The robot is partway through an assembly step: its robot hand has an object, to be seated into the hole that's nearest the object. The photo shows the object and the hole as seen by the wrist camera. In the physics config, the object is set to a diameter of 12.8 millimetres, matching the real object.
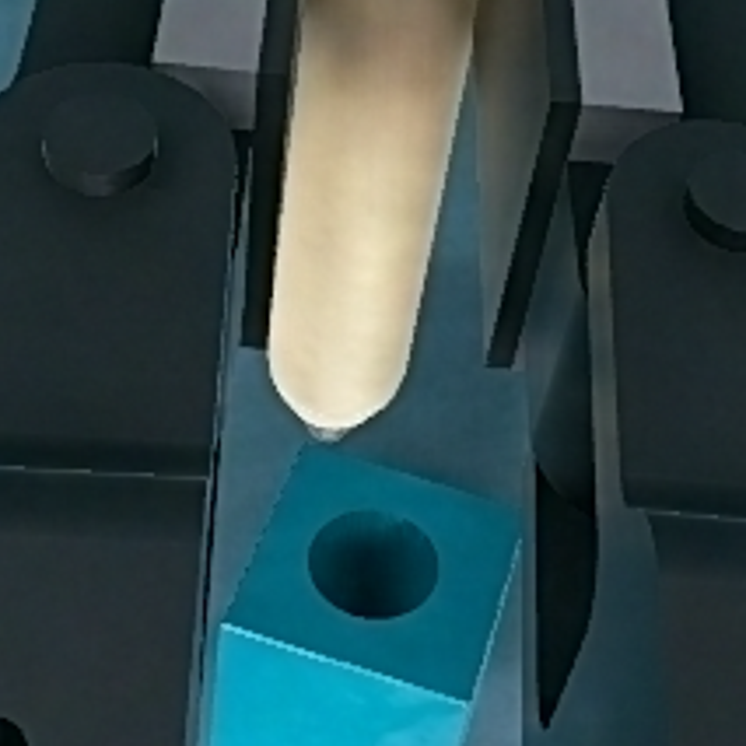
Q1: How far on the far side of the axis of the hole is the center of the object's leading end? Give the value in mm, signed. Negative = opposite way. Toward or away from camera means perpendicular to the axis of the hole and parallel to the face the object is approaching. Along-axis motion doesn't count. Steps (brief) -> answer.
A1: Leading end at (327, 428), hole at (373, 563)
Gap along the axis ≈ 24.5 mm
Pushed straight in, it lands at (307, 574)
Its miss has a component of 22.0 px toward the camera
Scale that way ≈ 7.67 px/mm
Offset = 22.0 / 7.67 = 2.9 mm
=> -2.9
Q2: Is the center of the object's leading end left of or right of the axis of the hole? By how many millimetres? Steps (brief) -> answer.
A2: Leading end at (327, 428), hole at (373, 563)
Gap along the axis ≈ 24.5 mm
Pushed straight in, it lands at (307, 574)
Its miss has a component of 63.9 px left
Scale that way ≈ 9.25 px/mm
Offset = 63.9 / 9.25 = 6.9 mm
=> left, 6.9 mm
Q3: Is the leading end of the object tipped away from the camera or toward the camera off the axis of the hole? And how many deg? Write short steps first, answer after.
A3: Leading end at (327, 428)
50 mm back along its center line: (376, 84)
If it were straight, that would be at (385, 15)
The difference has a component of 62.9 px toward the camera
At about 7.98 px/mm, that's 62.9 / 7.98 = 7.9 mm
Its back end leans asin(7.9 / 50) = 9° that way, so its leading end points away from the camera
=> away, 9°
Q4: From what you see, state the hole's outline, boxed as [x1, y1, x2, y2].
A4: [307, 509, 439, 619]
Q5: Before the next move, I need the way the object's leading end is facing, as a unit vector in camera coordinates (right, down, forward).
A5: [-0.13, 0.60, 0.79]
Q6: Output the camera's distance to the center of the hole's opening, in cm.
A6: 18.9 cm
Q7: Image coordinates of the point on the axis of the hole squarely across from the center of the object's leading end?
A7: (400, 417)
